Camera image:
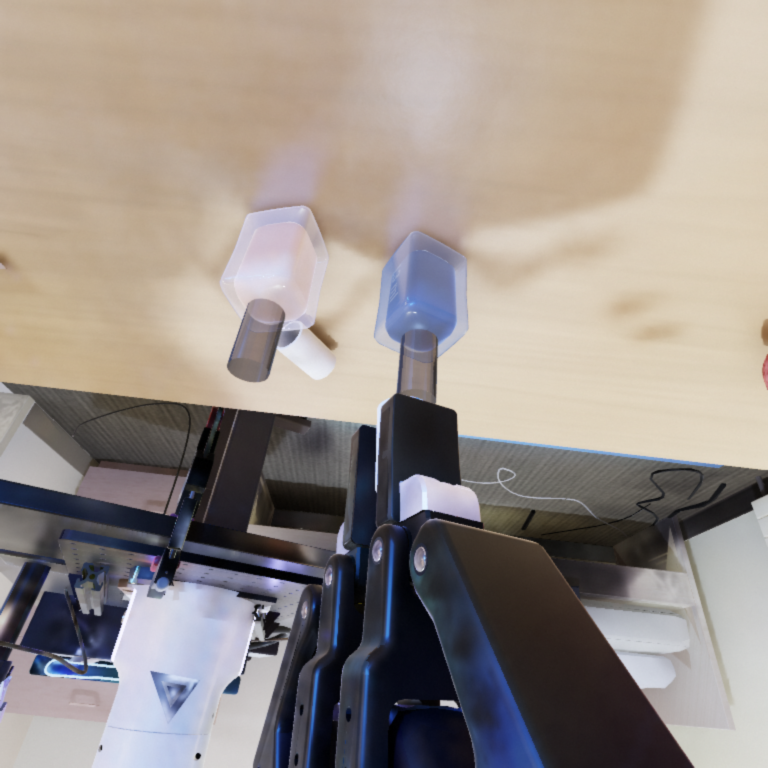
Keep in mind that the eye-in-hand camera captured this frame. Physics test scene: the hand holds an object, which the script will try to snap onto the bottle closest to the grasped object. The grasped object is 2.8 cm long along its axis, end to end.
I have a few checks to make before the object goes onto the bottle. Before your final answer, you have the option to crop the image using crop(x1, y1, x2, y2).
crop(340, 350, 440, 450)
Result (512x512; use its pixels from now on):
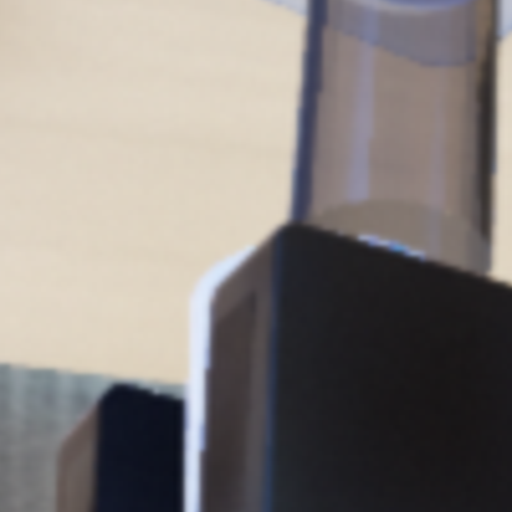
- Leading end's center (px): x=327, y=307
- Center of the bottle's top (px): x=389, y=257
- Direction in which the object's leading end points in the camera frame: [0.03, -0.82, 0.57]
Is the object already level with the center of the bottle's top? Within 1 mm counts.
No
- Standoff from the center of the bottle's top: 3.8 mm
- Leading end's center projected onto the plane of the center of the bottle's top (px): x=331, y=256
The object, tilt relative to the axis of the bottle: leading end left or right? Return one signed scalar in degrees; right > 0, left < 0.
-3
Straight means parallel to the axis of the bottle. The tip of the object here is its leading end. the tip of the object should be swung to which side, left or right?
right
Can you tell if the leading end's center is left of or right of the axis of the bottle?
Left
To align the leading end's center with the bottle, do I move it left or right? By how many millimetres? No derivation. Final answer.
Right, 3.7 mm
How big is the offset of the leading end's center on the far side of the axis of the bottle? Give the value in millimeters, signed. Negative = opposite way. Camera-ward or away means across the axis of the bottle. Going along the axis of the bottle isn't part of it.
0.4
